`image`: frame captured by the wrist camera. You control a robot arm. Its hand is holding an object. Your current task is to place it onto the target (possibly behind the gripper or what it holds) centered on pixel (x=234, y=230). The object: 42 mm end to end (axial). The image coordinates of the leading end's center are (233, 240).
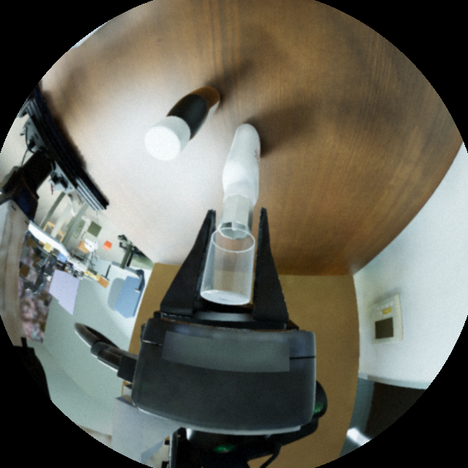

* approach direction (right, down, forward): [0.13, -0.83, 0.54]
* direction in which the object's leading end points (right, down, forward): [0.12, -0.81, 0.57]
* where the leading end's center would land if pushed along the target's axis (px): (234, 229)
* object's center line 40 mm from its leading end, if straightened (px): (224, 297)
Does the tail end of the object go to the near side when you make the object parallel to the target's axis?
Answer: no
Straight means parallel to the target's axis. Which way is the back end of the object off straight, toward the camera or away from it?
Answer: Toward the camera, by 3°.
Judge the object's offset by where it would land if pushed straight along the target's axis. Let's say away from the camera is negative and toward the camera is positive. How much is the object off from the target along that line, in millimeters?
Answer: +2.3 mm
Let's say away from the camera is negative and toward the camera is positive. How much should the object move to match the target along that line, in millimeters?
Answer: -2.3 mm
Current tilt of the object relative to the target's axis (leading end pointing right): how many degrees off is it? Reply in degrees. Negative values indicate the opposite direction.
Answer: -1
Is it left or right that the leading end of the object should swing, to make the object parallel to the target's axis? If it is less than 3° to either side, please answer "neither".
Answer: neither
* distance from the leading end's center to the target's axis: 2.3 mm
